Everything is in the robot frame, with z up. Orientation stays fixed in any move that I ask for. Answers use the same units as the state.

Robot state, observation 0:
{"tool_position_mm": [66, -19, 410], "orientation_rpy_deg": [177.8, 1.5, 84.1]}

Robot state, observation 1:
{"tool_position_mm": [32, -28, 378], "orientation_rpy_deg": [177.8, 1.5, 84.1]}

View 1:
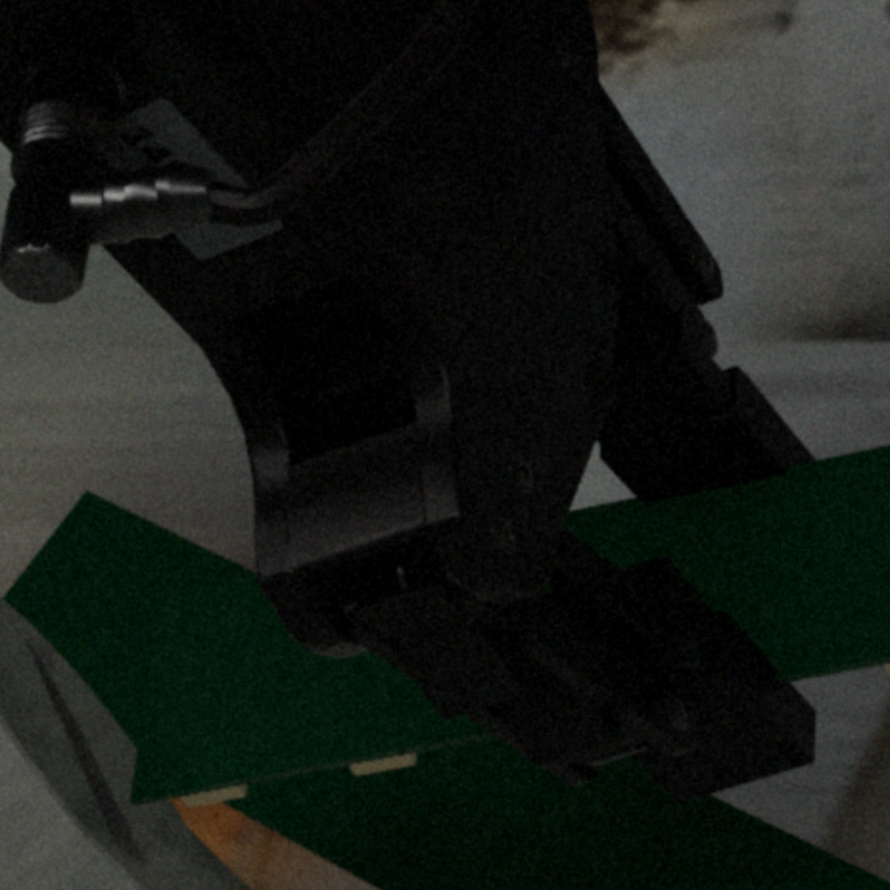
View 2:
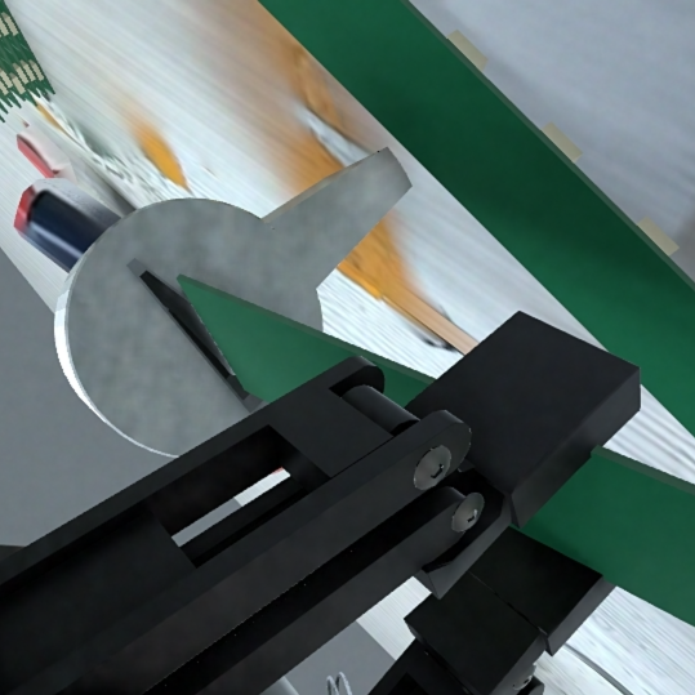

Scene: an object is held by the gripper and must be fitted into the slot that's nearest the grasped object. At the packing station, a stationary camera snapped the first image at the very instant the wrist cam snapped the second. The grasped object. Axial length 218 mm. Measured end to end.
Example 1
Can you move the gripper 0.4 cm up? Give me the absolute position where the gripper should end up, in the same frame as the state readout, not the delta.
[32, -28, 382]
